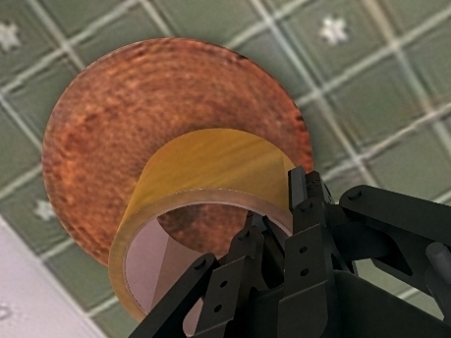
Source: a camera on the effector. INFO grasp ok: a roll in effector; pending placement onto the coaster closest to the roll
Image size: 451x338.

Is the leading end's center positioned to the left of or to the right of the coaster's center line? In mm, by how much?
right, 26.9 mm

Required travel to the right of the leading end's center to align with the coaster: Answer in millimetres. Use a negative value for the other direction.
-26.9

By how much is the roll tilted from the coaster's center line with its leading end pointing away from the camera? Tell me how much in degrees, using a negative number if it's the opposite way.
-7

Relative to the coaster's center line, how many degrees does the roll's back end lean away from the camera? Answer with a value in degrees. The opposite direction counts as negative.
7

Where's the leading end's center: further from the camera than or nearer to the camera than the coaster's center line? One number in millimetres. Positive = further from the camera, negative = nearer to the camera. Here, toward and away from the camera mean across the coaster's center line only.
4.5

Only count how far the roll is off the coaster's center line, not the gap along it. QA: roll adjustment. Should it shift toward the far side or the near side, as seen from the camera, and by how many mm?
Near side, 4.5 mm

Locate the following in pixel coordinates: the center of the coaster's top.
(177, 174)

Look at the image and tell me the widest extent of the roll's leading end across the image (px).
167 px

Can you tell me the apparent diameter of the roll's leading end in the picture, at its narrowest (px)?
136 px

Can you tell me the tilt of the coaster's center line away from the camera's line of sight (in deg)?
31°

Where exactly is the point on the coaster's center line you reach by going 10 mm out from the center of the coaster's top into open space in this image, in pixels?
(174, 183)

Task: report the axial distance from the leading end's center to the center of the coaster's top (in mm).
11.5 mm

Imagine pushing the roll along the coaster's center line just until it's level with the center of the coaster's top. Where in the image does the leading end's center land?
(222, 189)

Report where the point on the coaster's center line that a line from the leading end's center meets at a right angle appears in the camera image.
(173, 185)
